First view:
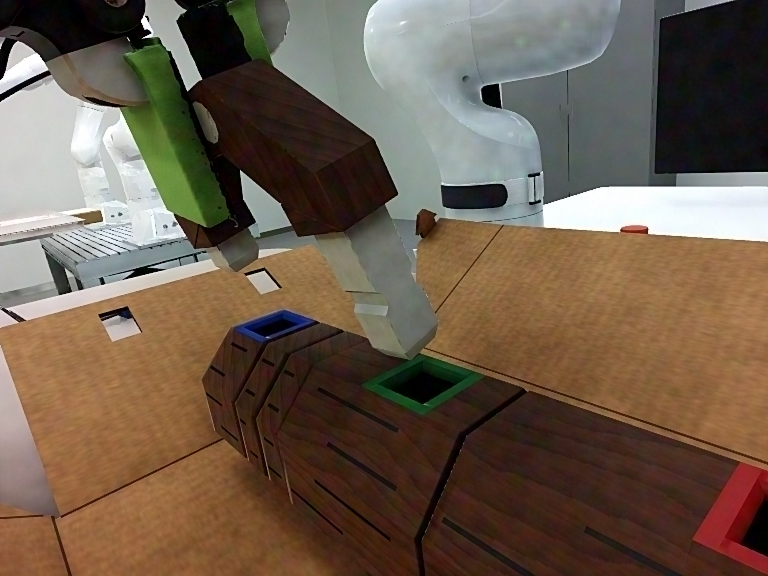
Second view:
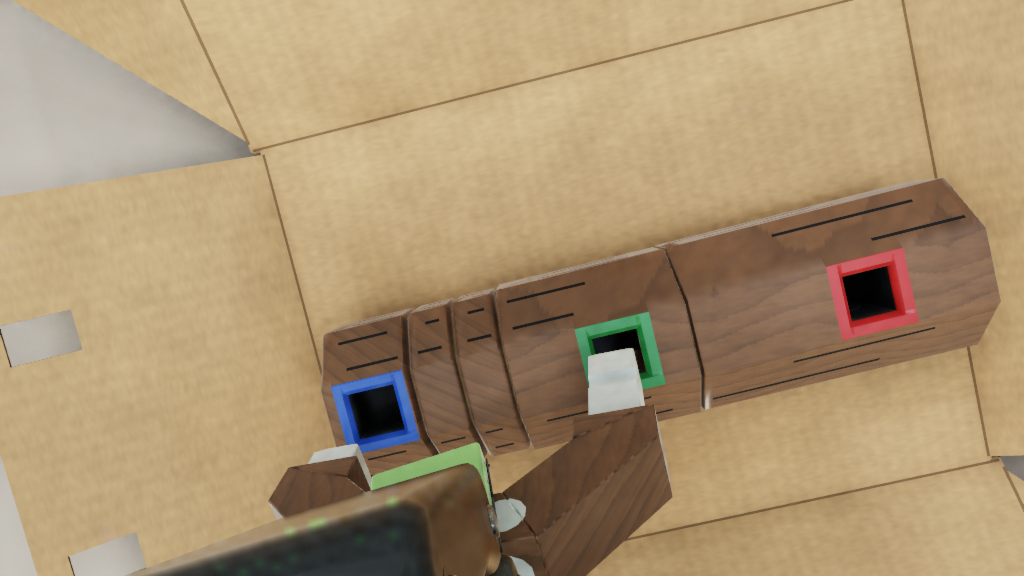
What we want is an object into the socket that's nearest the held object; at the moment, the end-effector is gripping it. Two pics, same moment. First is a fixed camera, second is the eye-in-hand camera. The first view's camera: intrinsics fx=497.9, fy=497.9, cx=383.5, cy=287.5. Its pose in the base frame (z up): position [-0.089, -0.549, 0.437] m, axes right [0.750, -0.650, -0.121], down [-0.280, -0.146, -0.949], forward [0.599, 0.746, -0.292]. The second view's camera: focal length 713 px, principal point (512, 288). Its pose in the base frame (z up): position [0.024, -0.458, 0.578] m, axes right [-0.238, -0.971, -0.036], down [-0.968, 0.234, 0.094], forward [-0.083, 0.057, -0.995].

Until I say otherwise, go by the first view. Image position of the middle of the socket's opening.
(422, 380)

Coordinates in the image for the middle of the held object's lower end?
(411, 346)

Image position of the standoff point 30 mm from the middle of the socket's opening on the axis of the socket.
(408, 256)

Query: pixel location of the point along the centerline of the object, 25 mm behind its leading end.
(365, 253)

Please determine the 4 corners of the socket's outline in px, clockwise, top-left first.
(380, 383), (422, 361), (465, 377), (422, 402)

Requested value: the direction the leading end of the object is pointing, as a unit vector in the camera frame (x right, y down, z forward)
[0.41, 0.84, 0.35]

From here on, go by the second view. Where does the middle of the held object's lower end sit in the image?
(614, 365)

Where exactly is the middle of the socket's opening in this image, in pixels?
(619, 356)

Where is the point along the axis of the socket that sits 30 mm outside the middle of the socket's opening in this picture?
(634, 380)

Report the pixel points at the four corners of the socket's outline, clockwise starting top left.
(589, 338), (639, 326), (650, 375), (600, 386)

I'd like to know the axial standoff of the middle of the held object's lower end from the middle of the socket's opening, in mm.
8.1

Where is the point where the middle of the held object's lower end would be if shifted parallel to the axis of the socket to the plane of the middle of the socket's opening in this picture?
(611, 359)

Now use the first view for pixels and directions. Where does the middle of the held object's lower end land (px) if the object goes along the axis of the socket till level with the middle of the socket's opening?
(414, 377)

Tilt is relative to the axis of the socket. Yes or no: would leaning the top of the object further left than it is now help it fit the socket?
no

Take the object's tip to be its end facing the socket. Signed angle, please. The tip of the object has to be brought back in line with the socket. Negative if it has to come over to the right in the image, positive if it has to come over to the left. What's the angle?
17°

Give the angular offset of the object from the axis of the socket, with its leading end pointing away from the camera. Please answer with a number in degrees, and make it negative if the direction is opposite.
5

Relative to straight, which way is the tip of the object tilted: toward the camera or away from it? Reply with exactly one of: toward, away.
away

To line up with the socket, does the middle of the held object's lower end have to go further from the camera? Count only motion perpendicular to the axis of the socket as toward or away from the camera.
No

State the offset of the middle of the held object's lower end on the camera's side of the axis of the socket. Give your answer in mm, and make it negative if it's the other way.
-1.7
